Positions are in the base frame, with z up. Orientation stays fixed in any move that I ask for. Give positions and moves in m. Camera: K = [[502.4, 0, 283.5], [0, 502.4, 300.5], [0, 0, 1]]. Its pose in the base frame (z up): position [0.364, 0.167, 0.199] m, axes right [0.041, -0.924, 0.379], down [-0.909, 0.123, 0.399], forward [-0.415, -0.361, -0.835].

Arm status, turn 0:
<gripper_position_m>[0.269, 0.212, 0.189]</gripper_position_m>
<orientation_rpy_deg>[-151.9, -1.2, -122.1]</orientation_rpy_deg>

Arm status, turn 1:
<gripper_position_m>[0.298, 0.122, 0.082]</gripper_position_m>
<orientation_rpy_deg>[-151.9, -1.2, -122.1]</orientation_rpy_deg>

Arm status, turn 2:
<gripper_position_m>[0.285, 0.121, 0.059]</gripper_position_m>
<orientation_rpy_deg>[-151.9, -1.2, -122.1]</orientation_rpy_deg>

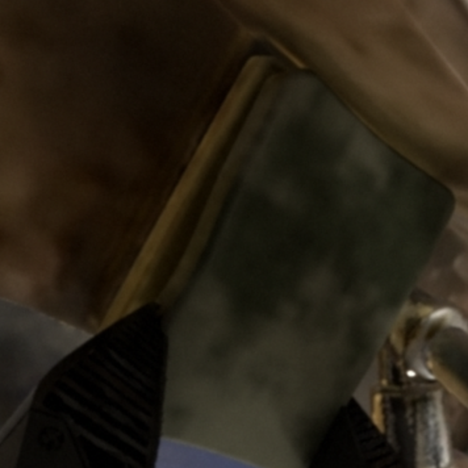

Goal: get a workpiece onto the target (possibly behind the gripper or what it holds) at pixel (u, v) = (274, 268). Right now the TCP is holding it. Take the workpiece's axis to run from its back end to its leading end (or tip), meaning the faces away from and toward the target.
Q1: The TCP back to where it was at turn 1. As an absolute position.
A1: [0.298, 0.122, 0.082]
